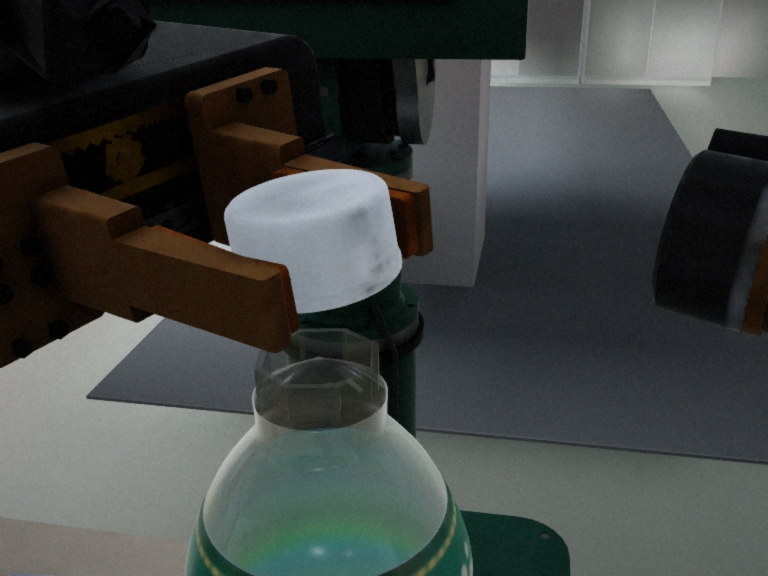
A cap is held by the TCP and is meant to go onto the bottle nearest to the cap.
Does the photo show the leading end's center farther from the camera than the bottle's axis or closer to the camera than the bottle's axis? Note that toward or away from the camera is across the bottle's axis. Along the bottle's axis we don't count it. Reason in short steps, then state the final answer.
Leading end at (320, 275), bottle at (318, 355)
Gap along the axis ≈ 17.2 mm
Pushed straight on, it lands at (325, 357)
Its miss has a component of 2.2 px closer to the camera
Scale that way ≈ 2.51 px/mm
Offset = 2.2 / 2.51 = 0.9 mm
Answer: Closer
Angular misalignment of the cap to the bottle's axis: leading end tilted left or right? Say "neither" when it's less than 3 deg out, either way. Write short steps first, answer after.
Leading end at (320, 275)
10 mm back along its center line: (311, 225)
If it were straight, that would be at (318, 224)
The difference has a component of 7.0 px left
At about 5.61 px/mm, that's 7.0 / 5.61 = 1.2 mm
Its rear end leans asin(1.2 / 10) = 7° that way, so its leading end points right
Answer: Right
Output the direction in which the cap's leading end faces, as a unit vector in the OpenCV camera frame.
[0.14, 0.89, 0.43]
